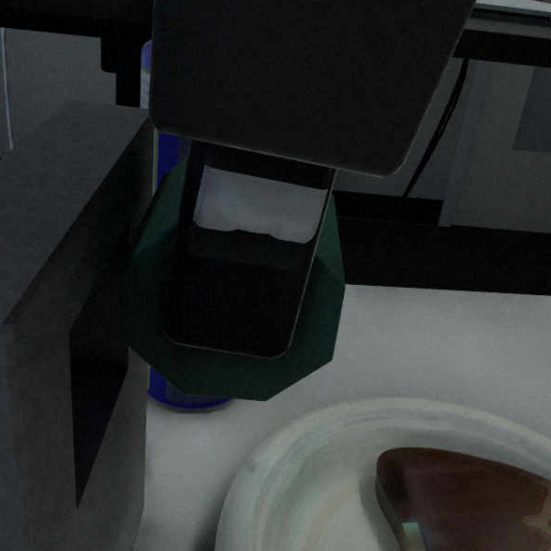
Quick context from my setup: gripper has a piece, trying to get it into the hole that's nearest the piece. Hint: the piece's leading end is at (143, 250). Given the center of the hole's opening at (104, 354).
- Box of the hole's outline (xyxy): [68, 218, 129, 512]
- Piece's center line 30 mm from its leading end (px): (292, 265)
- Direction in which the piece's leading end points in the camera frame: [-0.99, -0.10, -0.05]
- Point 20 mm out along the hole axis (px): (208, 365)
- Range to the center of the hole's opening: 13.1 cm
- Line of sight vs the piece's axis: 80.1°
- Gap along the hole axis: 4 mm
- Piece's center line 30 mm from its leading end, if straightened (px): (292, 266)
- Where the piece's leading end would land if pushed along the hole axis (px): (121, 247)
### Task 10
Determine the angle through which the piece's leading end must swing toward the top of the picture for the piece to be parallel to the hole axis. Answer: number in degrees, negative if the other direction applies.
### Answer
0.6
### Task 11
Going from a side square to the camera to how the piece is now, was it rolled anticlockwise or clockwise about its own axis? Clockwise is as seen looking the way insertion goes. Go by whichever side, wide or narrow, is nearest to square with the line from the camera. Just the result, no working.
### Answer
Anticlockwise
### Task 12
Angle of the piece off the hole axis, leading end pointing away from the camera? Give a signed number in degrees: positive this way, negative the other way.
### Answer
0.3
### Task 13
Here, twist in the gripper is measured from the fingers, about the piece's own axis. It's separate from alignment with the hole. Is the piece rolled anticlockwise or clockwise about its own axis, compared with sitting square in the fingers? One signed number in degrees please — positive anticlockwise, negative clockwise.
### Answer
1.1
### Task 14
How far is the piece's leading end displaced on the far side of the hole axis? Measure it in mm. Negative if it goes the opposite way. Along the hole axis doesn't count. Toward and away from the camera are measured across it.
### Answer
2
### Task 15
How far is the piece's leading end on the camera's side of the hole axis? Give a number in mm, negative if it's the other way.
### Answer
-2
